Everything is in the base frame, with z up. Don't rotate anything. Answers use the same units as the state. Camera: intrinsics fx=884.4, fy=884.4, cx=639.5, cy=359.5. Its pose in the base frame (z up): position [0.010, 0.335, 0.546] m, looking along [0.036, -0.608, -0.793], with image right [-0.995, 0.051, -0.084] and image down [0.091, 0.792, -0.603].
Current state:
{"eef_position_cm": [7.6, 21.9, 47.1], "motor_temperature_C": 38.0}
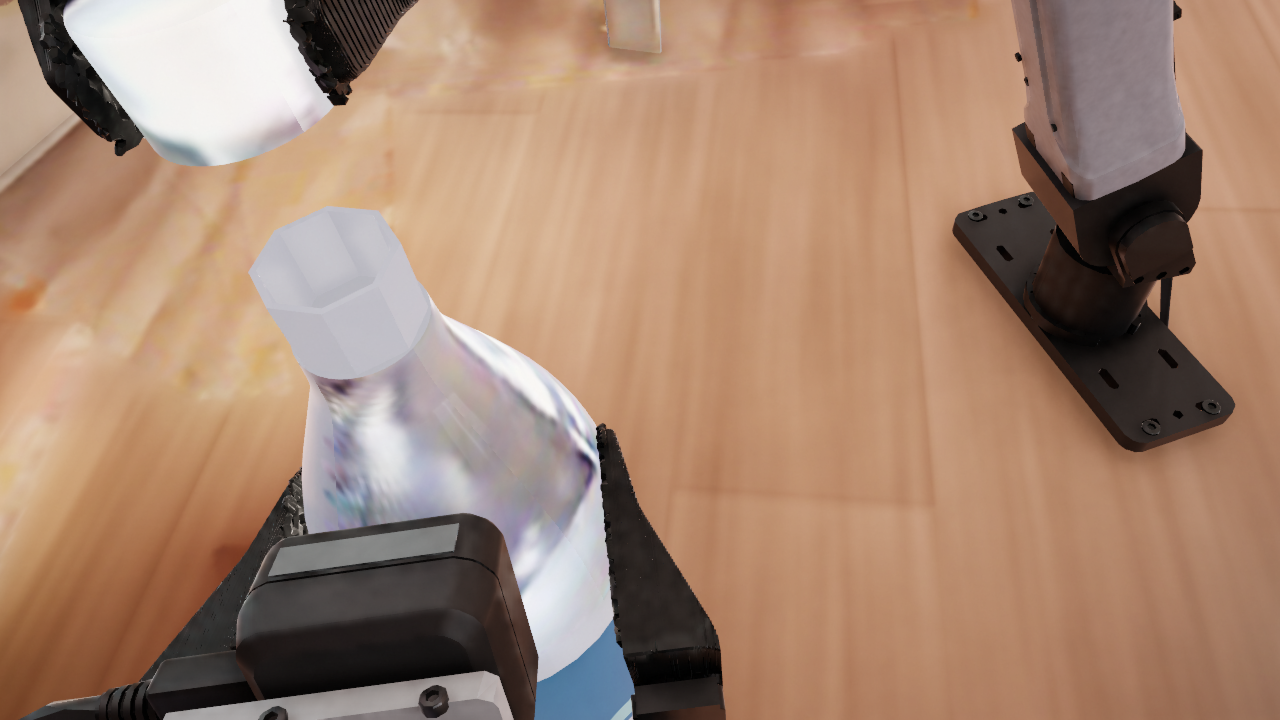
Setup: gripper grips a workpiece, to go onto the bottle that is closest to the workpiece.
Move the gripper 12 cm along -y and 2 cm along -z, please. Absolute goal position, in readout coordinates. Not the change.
[7.6, 9.9, 45.1]
